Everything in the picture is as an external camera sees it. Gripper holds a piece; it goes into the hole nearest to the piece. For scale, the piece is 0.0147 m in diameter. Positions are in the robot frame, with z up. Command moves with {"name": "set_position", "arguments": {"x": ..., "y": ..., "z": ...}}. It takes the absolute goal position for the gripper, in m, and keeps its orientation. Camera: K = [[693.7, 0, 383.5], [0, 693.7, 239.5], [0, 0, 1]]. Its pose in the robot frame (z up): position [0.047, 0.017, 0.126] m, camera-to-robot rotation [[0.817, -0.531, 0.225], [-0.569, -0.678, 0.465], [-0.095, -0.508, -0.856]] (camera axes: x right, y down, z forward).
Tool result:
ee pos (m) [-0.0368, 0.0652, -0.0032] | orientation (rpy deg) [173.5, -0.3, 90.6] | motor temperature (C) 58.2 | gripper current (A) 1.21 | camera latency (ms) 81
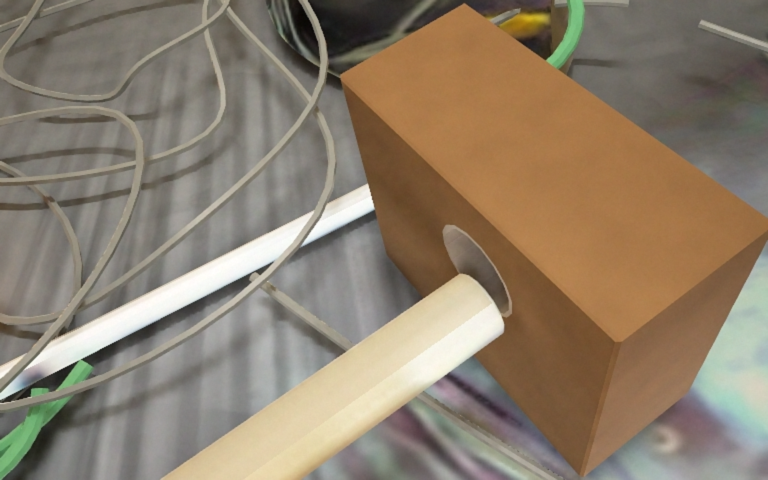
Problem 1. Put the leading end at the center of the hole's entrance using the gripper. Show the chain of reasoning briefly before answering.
Now at [-0.0368, 0.0652, -0.0032]
Move by [0.0023, 0.0051, 0.0034]
x: -0.0368 + 0.0023 = -0.0345
y: 0.0652 + 0.0051 = 0.0703
z: -0.0032 + 0.0034 = 0.0002
=> {"name": "set_position", "arguments": {"x": -0.0345, "y": 0.0703, "z": 0.0002}}

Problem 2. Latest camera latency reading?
81 ms
